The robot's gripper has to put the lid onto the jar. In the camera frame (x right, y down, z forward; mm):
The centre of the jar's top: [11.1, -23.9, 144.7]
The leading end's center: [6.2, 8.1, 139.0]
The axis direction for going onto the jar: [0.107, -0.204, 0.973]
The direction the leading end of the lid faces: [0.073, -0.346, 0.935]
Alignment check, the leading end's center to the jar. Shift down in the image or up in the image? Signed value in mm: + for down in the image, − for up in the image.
-30.1
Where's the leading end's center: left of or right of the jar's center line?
Left
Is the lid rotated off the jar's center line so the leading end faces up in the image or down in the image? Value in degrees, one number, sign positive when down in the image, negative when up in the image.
-8
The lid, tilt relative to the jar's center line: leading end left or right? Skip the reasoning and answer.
Left
